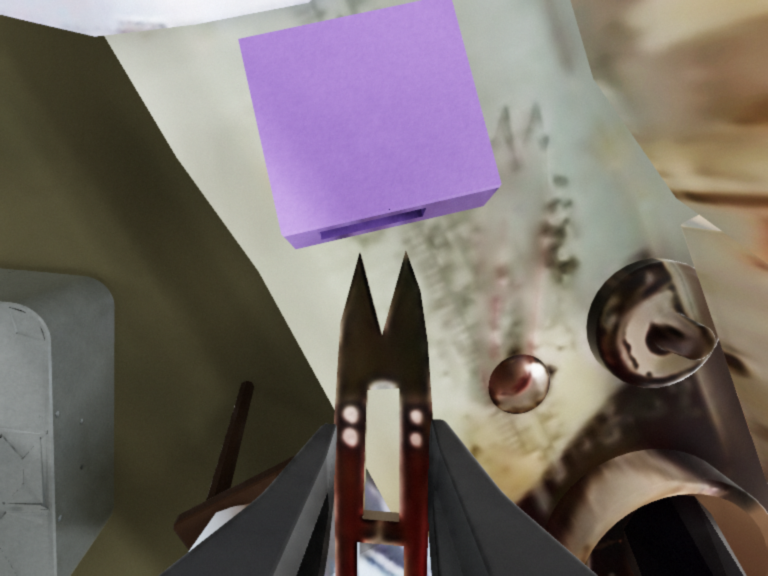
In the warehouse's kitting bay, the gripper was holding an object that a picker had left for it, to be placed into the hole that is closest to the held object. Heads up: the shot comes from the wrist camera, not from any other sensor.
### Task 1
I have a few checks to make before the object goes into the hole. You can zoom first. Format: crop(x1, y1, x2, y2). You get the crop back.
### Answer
crop(120, 146, 550, 576)
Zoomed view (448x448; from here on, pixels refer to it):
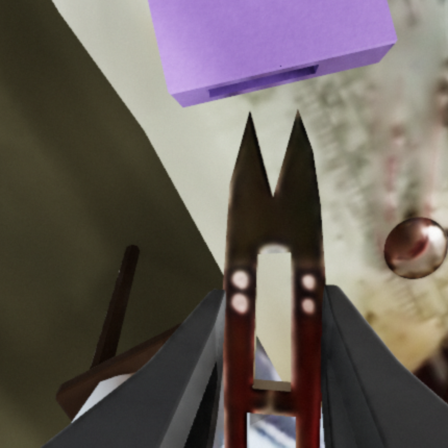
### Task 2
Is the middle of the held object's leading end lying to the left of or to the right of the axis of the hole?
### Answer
Right
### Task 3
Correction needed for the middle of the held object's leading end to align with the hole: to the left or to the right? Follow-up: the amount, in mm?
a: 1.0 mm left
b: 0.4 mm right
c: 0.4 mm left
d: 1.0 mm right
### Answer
a
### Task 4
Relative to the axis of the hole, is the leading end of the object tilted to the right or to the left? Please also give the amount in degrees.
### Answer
Right, 14°
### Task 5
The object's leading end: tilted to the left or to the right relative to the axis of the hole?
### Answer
Right
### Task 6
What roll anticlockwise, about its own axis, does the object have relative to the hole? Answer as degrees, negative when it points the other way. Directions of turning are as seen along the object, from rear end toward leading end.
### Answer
3
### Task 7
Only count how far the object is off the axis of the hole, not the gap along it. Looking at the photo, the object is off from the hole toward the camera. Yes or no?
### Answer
No
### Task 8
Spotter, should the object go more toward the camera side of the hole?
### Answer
Yes
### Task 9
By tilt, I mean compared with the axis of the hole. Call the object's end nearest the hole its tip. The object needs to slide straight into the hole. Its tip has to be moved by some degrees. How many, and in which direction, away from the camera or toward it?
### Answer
2 degrees, toward the camera.
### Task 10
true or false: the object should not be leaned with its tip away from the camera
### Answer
true
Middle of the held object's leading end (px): (274, 110)
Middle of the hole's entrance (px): (262, 81)
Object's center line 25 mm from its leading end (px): (273, 217)
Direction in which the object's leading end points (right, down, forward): [0.01, -0.99, 0.12]
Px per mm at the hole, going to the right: 4.7
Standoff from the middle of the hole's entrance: 4.7 mm
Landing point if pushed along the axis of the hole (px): (270, 91)
